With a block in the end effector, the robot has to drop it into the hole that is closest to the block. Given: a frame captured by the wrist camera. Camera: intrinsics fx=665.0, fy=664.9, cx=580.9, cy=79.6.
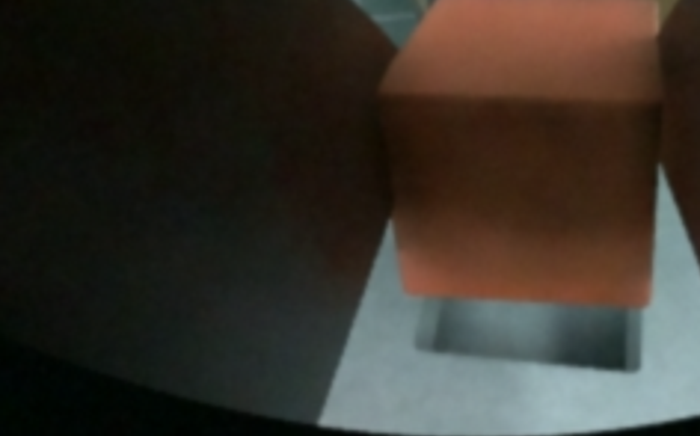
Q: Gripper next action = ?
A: Tilt the block's rear end 5.4° right and 20.9° towards the camera, pivoting on its bottom. Then slide it straight in.
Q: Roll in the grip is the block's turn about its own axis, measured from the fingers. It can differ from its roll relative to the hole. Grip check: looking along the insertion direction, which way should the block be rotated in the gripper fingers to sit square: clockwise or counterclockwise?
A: Counterclockwise
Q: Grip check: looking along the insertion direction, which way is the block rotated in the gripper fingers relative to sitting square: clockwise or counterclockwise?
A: Clockwise
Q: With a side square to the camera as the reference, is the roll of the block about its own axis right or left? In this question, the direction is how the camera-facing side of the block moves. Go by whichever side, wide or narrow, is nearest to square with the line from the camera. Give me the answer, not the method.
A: left
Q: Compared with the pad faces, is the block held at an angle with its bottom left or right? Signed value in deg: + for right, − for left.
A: -0.4
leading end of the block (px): (540, 222)
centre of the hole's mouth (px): (539, 255)
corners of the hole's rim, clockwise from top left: (456, 158), (644, 179), (641, 374), (411, 350)
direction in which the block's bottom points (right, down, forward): [0.00, 0.88, 0.48]
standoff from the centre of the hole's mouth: 12.6 mm
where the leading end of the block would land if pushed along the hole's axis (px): (538, 256)
